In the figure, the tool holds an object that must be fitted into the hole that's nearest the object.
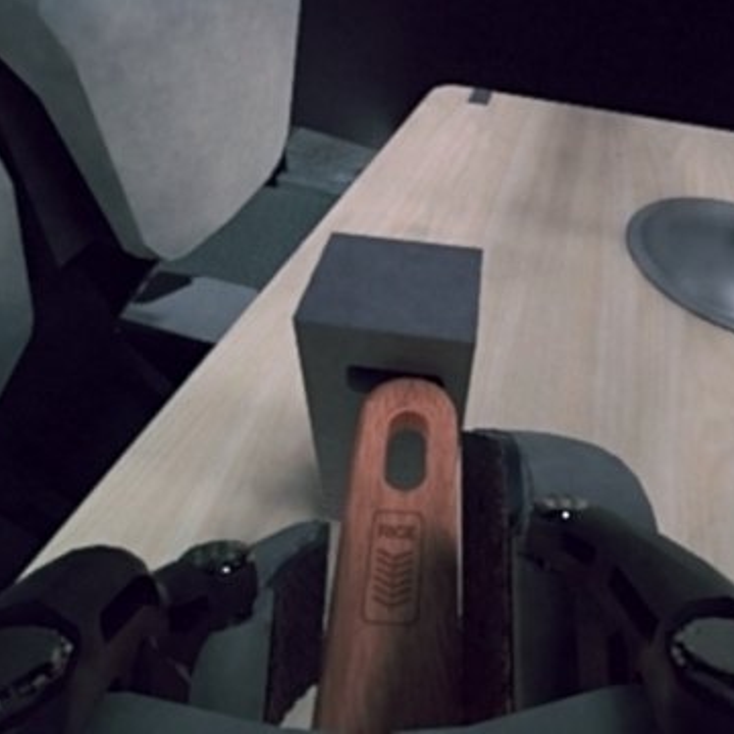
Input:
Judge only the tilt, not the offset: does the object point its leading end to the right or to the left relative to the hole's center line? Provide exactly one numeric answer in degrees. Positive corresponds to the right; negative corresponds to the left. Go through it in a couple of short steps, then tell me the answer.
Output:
Leading end at (410, 385)
50 mm back along its center line: (394, 601)
If it were straight, that would be at (372, 597)
The difference has a component of 22.8 px to the right
At about 5.12 px/mm, that's 22.8 / 5.12 = 4.5 mm
Its rear end leans asin(4.5 / 50) = 5° that way, so its leading end points to the left
So: -5
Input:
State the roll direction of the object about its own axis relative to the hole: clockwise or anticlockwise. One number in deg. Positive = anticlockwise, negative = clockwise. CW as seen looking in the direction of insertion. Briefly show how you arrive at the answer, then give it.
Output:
Across its leading end, its midline runs from (387, 384) to (434, 386)
Matched to the hole, that would run from (387, 384) to (434, 386)
So it's rolled about 0°
So: 0
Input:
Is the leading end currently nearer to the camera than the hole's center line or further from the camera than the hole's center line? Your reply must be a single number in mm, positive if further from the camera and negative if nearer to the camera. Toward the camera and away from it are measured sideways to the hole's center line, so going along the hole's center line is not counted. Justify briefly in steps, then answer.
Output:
Leading end at (410, 385), hole at (394, 384)
Gap along the axis ≈ 1.9 mm
Pushed straight in, it lands at (411, 379)
Its miss has a component of 7.7 px nearer to the camera
Scale that way ≈ 2.22 px/mm
Offset = 7.7 / 2.22 = 3.5 mm
So: -3.5
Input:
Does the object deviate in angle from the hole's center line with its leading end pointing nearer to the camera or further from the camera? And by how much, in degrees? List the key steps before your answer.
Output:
Leading end at (410, 385)
50 mm back along its center line: (394, 601)
If it were straight, that would be at (372, 597)
The difference has a component of 1.1 px further from the camera
At about 1.8 px/mm, that's 1.1 / 1.8 = 0.6 mm
Its rear end leans asin(0.6 / 50) = 1° that way, so its leading end points nearer to the camera
So: 1 degree nearer
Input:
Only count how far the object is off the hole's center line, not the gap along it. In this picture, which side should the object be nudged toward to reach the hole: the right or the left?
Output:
It should be nudged toward the left.
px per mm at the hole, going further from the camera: 2.2
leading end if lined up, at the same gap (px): (393, 389)
